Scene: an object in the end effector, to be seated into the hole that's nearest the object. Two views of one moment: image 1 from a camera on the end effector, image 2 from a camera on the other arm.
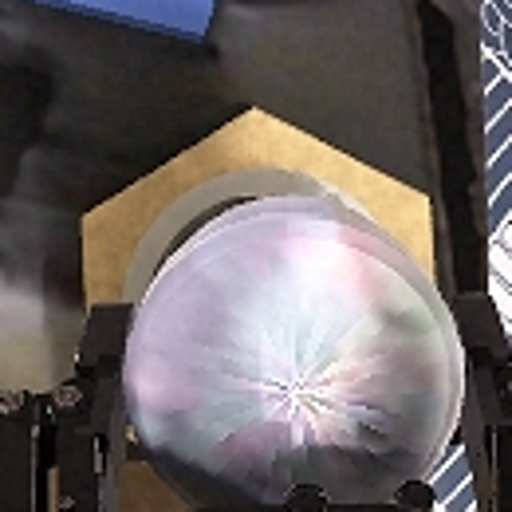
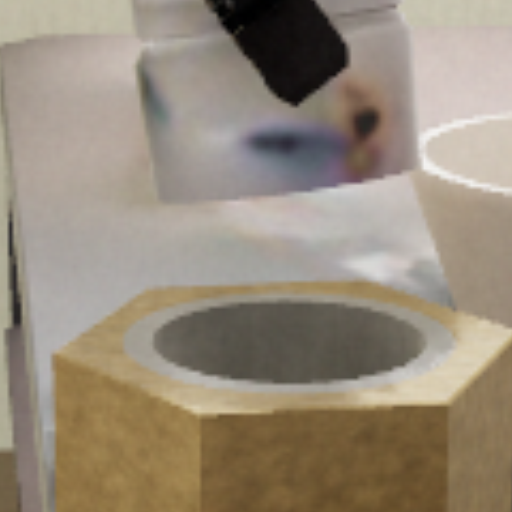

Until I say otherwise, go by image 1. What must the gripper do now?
Tilt the object's rear end 10° right and 7° up in the image, pivoting on its leading end. Move the object 1 mm right. Then push it straight in.
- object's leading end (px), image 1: [291, 327]
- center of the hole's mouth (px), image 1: [267, 310]
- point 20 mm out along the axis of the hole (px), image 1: [280, 318]
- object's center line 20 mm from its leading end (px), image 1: [292, 349]
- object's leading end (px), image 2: [288, 182]
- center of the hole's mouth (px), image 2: [288, 340]
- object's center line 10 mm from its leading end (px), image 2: [283, 136]
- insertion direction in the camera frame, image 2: [0.00, 0.91, 0.41]
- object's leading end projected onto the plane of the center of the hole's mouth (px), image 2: [286, 339]
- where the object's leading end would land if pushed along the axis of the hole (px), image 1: [264, 312]
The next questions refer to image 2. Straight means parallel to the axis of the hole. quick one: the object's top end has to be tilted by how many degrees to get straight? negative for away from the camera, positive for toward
+9°
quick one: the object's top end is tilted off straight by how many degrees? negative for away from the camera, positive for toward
-9°
